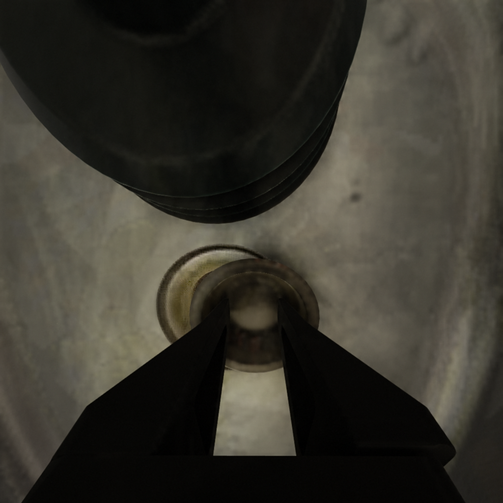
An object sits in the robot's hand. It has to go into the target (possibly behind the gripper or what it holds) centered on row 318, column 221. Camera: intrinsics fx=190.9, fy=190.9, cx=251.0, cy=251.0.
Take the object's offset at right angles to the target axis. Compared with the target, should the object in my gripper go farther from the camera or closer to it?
It should go farther from the camera.

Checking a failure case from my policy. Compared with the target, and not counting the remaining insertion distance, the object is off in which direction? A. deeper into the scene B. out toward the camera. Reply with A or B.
B

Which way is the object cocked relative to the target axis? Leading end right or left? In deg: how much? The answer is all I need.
0 deg

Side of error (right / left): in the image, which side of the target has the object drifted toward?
Right
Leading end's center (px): [254, 304]
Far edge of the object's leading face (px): [248, 332]
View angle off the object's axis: 30 deg
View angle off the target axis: 33 deg
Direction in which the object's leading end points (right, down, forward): [0.03, -0.25, 0.97]
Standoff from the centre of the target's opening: 3.3 mm
